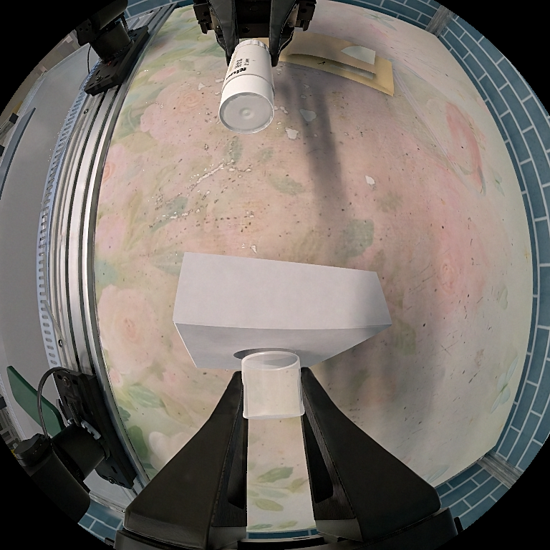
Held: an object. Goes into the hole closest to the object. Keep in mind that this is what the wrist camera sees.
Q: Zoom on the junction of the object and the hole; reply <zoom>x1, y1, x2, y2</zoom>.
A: <zoom>200, 300, 330, 430</zoom>
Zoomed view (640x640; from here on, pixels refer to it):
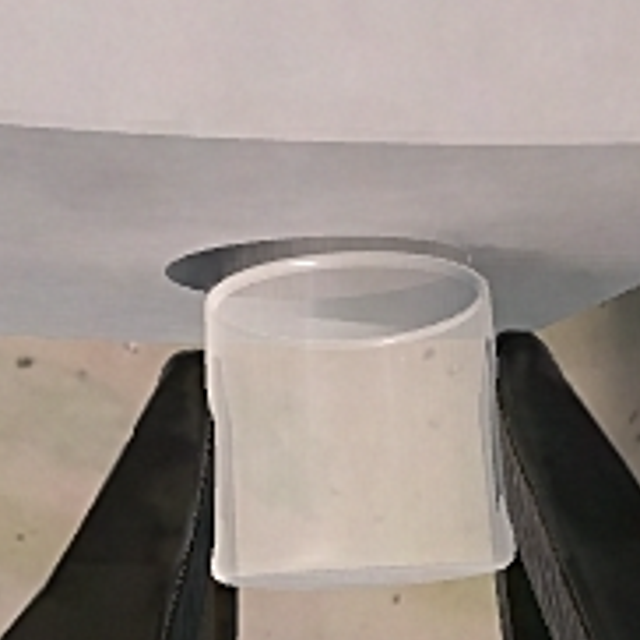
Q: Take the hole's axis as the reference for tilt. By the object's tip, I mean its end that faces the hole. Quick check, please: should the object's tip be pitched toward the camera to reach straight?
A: Yes
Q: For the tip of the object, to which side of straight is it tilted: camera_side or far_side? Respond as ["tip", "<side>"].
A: ["tip", "far_side"]
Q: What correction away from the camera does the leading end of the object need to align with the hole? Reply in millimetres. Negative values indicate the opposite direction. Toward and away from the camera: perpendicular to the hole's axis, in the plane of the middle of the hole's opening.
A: 3
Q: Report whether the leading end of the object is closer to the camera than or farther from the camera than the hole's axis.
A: Closer
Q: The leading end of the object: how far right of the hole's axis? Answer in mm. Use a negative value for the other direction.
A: 3
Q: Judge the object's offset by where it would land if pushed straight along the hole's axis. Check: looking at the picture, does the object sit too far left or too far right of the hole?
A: Too far right
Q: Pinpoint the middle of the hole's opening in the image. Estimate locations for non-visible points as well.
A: (317, 271)
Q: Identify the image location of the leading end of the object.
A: (347, 301)
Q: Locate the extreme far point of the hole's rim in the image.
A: (320, 298)
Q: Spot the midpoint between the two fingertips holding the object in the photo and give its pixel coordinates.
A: (352, 385)
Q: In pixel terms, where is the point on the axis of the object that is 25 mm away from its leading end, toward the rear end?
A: (363, 574)
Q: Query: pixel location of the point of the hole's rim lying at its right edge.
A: (468, 262)
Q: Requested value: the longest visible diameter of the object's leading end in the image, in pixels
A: 282 px
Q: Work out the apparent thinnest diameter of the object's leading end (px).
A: 90 px
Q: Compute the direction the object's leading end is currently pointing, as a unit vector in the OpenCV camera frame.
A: [-0.06, -0.75, 0.66]
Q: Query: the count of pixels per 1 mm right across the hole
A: 10.7
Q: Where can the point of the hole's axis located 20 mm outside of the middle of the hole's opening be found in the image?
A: (329, 483)
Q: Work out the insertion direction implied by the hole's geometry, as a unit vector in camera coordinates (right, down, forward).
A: [-0.06, -0.84, 0.54]
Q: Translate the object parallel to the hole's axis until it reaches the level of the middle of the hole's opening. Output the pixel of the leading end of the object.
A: (345, 264)
